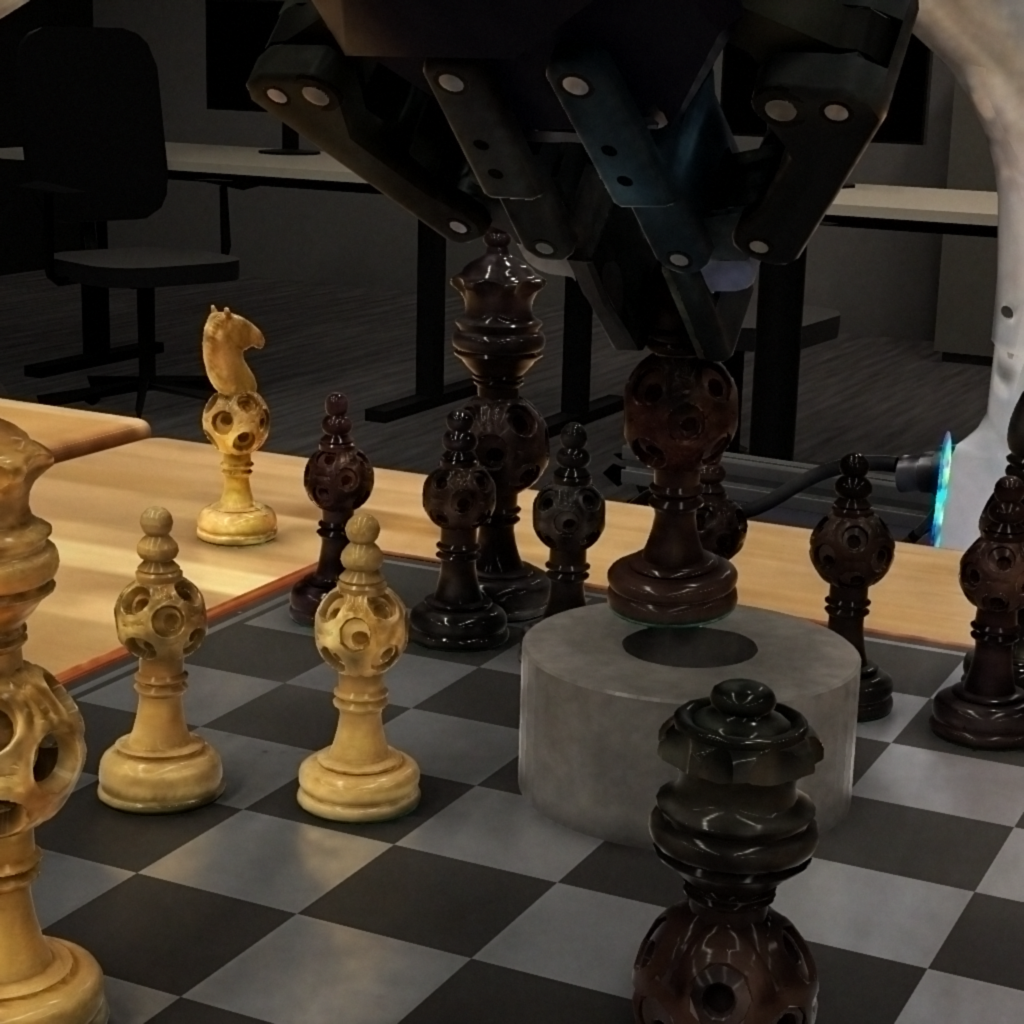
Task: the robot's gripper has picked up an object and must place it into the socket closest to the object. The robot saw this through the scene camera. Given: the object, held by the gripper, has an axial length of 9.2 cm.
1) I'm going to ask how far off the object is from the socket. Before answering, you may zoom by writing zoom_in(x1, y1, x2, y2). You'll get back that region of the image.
zoom_in(340, 190, 880, 730)
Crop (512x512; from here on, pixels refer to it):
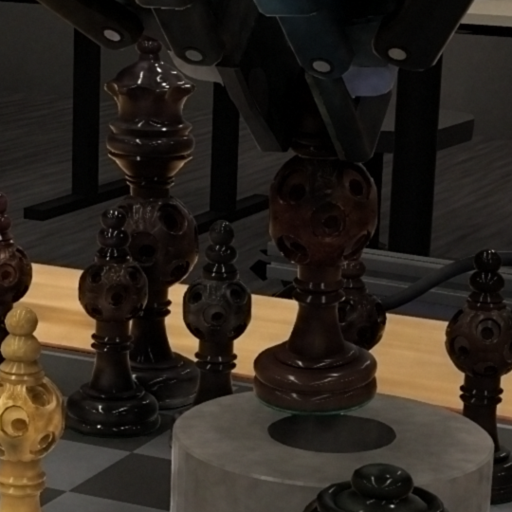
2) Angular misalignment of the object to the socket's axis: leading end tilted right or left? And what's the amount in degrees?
0.8° right
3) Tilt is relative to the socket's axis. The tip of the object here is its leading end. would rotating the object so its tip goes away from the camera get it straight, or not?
no
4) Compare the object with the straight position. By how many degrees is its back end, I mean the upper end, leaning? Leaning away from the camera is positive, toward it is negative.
-2.8°
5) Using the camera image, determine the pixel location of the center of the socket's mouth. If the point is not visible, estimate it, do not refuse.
[332, 432]
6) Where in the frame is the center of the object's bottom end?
[314, 395]
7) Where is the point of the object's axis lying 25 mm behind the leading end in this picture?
[317, 297]
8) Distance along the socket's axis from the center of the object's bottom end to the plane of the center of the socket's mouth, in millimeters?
9.2 mm
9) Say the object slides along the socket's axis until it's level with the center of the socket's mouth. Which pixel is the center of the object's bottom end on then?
[312, 430]
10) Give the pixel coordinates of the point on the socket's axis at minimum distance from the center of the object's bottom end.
[334, 397]
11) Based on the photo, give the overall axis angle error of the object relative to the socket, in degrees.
2.9
